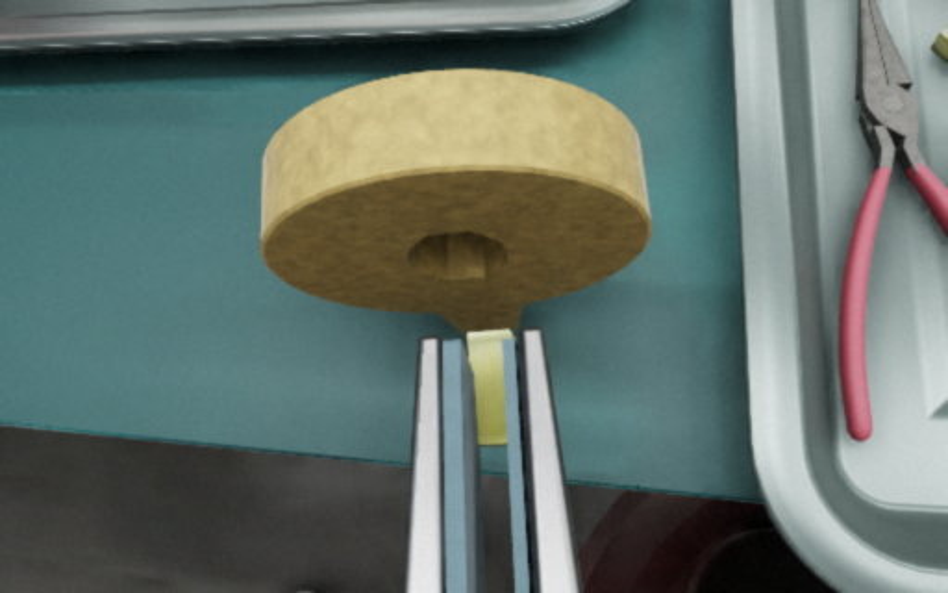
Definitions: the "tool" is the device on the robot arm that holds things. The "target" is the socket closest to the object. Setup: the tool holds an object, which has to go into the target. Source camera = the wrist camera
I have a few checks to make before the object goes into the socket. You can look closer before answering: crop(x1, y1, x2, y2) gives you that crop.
crop(280, 150, 650, 520)
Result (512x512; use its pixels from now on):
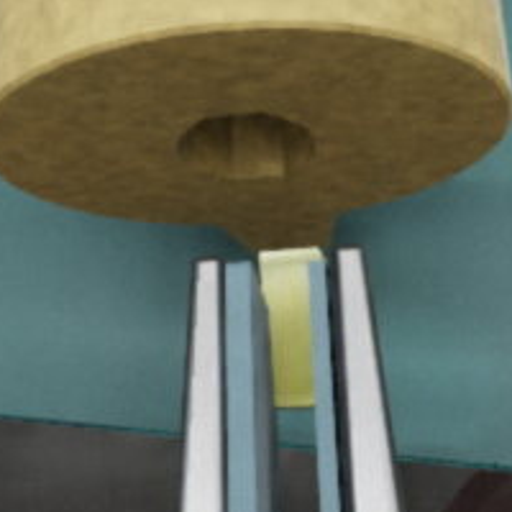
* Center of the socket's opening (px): (247, 148)
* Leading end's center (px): (297, 262)
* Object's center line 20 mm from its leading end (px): (308, 404)
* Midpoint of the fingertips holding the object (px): (287, 289)
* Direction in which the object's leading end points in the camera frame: [-0.07, -0.98, 0.21]
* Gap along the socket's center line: 17 mm
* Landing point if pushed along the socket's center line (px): (289, 152)
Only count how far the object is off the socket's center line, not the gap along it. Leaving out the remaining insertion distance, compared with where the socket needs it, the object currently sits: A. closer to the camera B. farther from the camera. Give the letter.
B
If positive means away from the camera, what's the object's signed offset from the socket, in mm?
+2 mm
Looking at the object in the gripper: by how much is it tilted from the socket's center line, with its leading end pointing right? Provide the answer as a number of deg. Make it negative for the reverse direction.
-0.1
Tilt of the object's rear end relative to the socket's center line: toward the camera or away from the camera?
Away
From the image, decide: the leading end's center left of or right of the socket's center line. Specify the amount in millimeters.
Right, 6 mm
